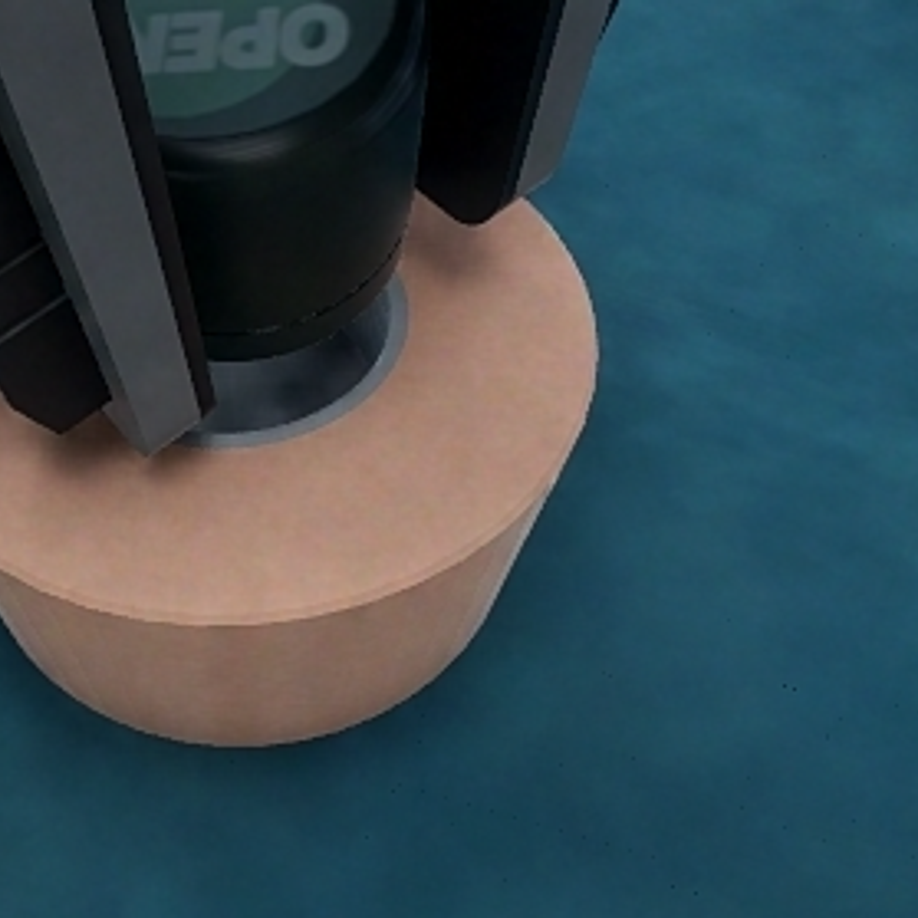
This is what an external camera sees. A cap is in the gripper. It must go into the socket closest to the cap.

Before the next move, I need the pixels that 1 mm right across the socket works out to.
10.1
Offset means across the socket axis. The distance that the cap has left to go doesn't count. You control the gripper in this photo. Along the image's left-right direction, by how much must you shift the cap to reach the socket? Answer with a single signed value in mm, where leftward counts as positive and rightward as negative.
+1.8 mm
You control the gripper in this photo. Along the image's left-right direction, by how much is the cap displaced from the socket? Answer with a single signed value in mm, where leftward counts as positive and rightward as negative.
-1.8 mm
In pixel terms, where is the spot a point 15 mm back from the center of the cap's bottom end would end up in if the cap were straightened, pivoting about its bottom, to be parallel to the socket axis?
(237, 48)
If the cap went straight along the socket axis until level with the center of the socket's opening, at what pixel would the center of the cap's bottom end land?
(247, 288)
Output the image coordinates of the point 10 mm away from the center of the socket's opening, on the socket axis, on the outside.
(224, 215)
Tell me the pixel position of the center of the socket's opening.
(230, 311)
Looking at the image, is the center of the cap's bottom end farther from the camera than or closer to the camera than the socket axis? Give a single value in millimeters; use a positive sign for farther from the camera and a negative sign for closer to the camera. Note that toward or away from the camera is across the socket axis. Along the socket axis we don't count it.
3.1
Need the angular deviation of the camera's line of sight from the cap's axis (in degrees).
47°
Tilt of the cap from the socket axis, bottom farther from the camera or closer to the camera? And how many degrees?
Farther, 8°
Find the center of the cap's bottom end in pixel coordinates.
(245, 232)
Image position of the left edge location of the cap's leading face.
(90, 251)
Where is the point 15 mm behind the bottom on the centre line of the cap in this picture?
(227, 66)
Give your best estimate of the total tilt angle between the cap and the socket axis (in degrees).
8°
